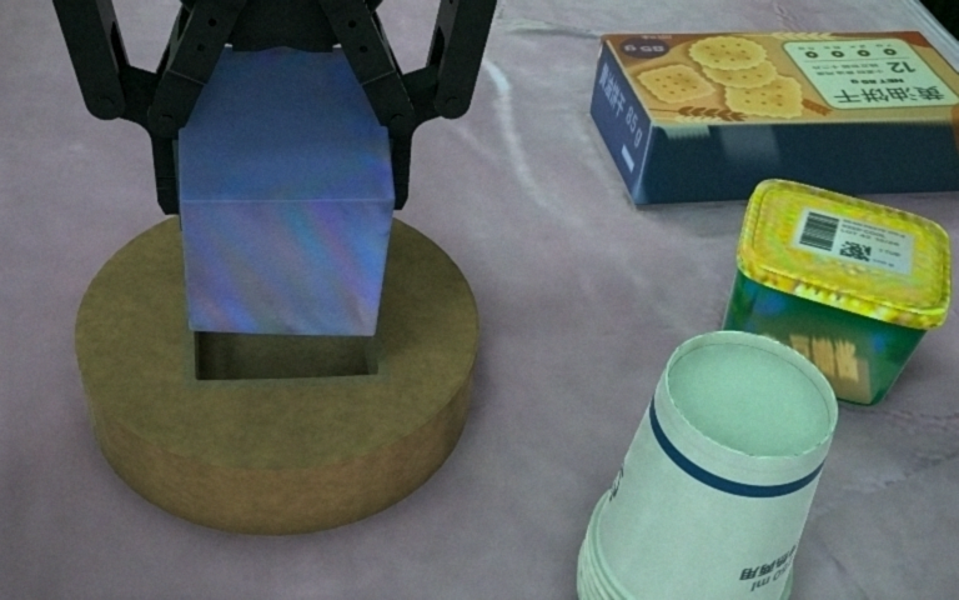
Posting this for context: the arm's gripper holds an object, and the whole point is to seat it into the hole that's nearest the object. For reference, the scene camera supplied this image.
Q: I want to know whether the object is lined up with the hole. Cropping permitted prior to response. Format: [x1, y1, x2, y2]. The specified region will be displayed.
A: [90, 0, 580, 490]
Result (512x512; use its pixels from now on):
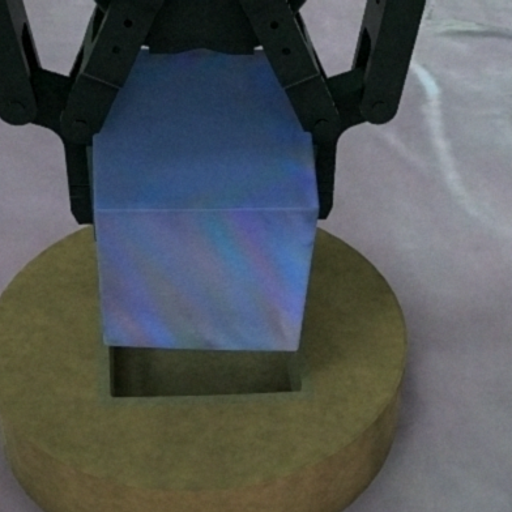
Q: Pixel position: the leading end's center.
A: (201, 267)
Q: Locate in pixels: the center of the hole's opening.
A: (201, 327)
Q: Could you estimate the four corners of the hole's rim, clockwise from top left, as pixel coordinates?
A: (109, 269), (284, 263), (301, 391), (104, 401)
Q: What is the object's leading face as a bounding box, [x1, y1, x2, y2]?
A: [98, 188, 298, 352]
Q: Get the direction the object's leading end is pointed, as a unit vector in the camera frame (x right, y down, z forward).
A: [-0.15, 0.54, 0.83]
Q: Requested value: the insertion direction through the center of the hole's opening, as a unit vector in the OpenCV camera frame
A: [-0.10, 0.74, 0.67]
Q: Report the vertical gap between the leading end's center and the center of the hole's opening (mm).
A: 33.8 mm
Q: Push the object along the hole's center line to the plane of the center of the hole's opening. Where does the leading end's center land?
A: (203, 334)
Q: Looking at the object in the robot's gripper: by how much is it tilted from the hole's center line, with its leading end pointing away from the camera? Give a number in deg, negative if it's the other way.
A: 14.8
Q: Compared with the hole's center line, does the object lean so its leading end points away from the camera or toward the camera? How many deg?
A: away, 14.8°
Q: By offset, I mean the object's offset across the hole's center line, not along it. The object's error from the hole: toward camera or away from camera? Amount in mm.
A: Toward camera, 4.0 mm.
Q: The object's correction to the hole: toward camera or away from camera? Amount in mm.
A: Away from camera, 4.0 mm.
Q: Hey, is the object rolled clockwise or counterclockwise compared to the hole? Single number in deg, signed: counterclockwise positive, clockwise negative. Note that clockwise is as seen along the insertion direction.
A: -2.9
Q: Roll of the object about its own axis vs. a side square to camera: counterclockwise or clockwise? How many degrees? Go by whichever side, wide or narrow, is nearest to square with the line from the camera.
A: clockwise, 1.1°
